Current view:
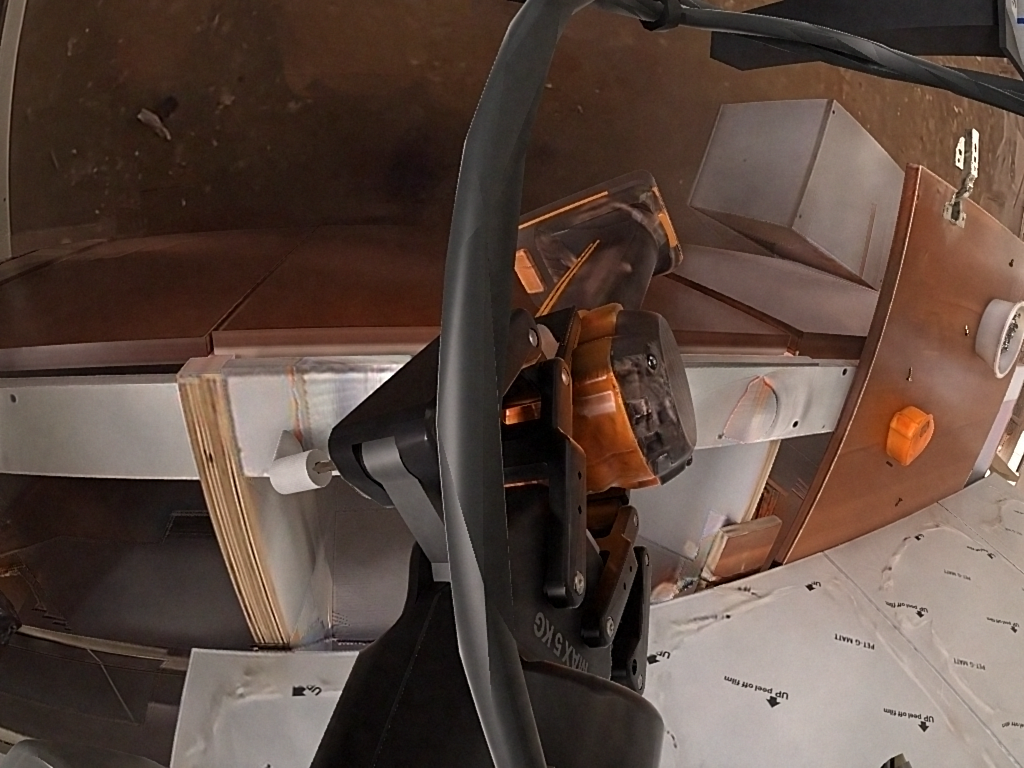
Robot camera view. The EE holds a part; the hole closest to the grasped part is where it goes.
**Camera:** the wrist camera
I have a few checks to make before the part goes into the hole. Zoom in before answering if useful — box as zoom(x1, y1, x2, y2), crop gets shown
zoom(270, 430, 370, 530)
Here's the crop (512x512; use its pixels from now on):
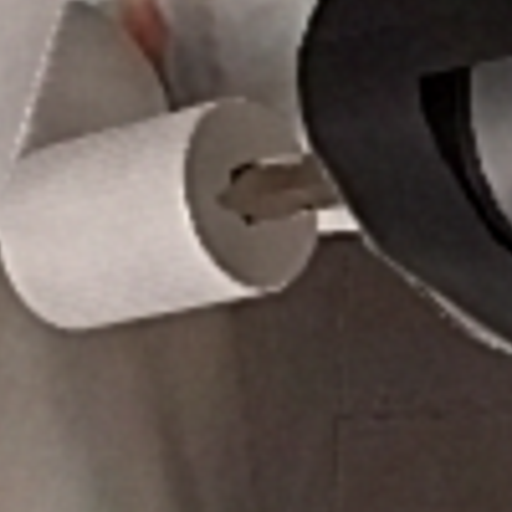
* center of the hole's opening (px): (252, 194)
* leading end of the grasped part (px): (222, 200)
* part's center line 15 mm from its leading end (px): (308, 181)
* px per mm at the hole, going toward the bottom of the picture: 9.0
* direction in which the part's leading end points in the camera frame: [-0.86, 0.25, 0.44]
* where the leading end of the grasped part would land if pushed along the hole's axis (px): (203, 205)
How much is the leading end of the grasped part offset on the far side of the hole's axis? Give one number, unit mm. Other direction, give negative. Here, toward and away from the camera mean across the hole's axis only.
-8.1
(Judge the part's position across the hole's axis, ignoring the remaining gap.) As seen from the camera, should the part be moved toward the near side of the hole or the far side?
far
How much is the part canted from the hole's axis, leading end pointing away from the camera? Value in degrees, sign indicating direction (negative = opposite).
+7
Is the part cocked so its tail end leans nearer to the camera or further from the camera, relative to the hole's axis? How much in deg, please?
nearer, 7°
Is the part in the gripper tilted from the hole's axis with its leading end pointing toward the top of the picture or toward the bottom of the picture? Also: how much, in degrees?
up, 1°
